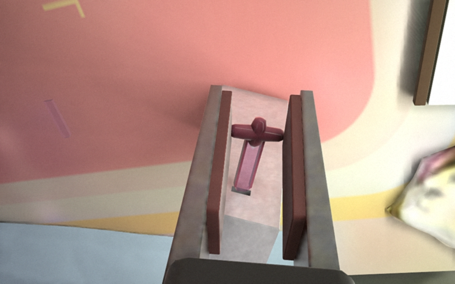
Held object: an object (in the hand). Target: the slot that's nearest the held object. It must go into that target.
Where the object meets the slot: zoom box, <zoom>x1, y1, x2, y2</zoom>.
<zoom>190, 110, 300, 220</zoom>
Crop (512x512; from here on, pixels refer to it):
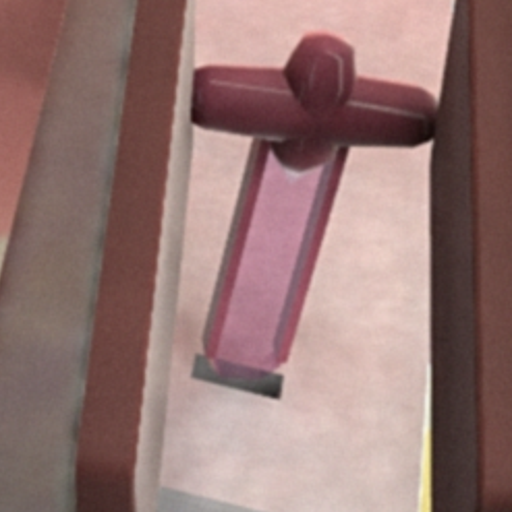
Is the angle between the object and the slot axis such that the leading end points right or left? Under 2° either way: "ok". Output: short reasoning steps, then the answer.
Leading end at (239, 369)
30 mm back along its center line: (325, 53)
If it were straight, that would be at (332, 53)
The difference has a component of 6.6 px left
At about 14.7 px/mm, that's 6.6 / 14.7 = 0.4 mm
Its tail end leans asin(0.4 / 30) = 1° that way, so its leading end points right
So: ok
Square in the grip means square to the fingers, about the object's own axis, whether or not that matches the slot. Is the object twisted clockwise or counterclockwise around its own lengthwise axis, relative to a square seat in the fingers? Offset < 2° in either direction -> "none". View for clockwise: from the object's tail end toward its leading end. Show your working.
Across its leading end, its midline runs from (203, 367) to (274, 371)
Square in the fingers, that would run from (203, 362) to (274, 376)
So it's rolled about 10° counterclockwise
So: counterclockwise
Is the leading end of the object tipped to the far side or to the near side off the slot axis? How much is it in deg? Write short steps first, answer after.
If it were straight, the object would be seen about 48° from end-on
It's seen about 48° from end-on
Its tail end leans 48 - 48 = 0°
So: 0°
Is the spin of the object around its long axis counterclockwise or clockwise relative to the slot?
counterclockwise
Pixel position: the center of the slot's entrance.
(237, 376)
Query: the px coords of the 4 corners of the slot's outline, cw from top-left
(195, 353), (284, 375), (280, 400), (190, 377)
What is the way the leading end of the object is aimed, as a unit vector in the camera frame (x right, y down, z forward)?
[-0.18, 0.79, 0.59]
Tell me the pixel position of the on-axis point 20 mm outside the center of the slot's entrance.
(297, 176)
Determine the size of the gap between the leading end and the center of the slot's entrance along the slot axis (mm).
0.8
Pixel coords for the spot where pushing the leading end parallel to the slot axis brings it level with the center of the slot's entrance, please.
(236, 377)
